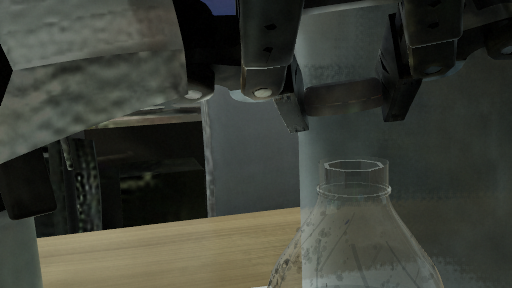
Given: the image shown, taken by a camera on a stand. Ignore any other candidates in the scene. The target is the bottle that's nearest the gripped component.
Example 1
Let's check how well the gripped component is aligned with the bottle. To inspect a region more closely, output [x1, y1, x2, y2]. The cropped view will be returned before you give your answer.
[280, 50, 410, 180]
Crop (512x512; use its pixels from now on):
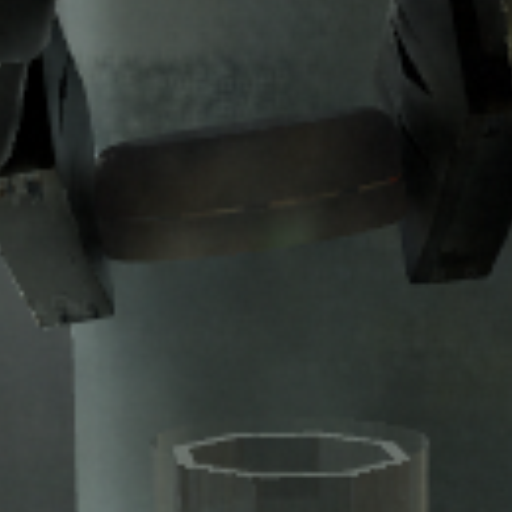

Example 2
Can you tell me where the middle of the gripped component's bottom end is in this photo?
(253, 236)

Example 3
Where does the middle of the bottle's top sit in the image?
(288, 453)

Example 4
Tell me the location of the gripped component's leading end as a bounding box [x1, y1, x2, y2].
[103, 211, 407, 262]

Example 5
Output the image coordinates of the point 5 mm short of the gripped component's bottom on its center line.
(246, 179)

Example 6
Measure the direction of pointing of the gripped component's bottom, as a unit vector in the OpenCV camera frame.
[0.15, 0.98, 0.14]

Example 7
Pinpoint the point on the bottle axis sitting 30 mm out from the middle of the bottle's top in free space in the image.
(285, 110)

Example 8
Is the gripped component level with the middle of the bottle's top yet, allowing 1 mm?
no

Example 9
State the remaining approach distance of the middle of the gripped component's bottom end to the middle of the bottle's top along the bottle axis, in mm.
19 mm

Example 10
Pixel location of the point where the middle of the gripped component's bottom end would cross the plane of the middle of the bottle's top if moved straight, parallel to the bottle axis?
(256, 451)

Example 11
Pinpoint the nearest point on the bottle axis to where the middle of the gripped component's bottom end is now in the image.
(286, 236)

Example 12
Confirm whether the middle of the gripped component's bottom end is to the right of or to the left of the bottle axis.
left

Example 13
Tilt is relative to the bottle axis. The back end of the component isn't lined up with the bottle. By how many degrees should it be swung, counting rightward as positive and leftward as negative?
+7°

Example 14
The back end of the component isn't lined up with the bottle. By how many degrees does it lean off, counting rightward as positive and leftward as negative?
-7°

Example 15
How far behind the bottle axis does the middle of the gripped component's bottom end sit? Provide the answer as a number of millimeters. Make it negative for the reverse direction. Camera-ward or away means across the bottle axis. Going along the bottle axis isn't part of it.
1
